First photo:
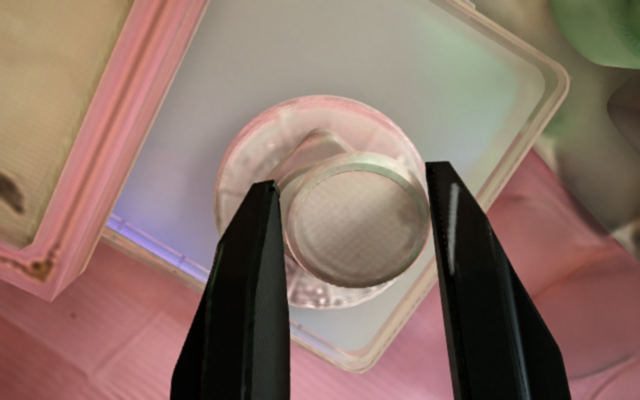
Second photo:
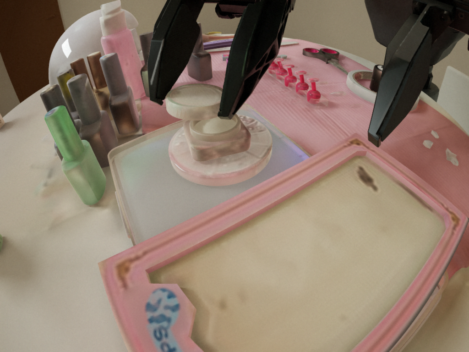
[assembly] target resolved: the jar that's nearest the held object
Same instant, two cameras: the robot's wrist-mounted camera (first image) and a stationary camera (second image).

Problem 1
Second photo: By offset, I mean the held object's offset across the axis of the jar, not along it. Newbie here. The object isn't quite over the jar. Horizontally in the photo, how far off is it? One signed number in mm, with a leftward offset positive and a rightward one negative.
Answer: +7.7 mm
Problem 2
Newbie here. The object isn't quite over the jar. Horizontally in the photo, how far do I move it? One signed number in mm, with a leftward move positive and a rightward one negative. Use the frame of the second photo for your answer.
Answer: -7.7 mm
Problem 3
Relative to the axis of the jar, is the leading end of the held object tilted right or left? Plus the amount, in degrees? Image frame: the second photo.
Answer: Left, 6°
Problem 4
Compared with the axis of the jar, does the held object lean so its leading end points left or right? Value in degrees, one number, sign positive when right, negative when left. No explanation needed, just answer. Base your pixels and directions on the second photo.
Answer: -6
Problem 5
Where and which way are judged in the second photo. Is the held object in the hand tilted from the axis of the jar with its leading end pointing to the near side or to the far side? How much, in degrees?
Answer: 0°
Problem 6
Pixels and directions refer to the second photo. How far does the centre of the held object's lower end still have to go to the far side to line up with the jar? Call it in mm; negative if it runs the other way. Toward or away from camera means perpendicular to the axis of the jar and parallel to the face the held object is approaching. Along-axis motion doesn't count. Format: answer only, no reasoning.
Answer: -3.1
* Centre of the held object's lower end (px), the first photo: (358, 216)
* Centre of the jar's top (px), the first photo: (322, 214)
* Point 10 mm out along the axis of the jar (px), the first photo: (321, 228)
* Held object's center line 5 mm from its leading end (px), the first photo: (357, 225)
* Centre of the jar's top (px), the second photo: (214, 121)
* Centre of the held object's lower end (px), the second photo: (197, 105)
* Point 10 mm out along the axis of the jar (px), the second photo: (212, 104)
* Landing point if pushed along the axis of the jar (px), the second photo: (199, 120)
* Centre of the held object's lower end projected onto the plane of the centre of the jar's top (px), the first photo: (356, 205)
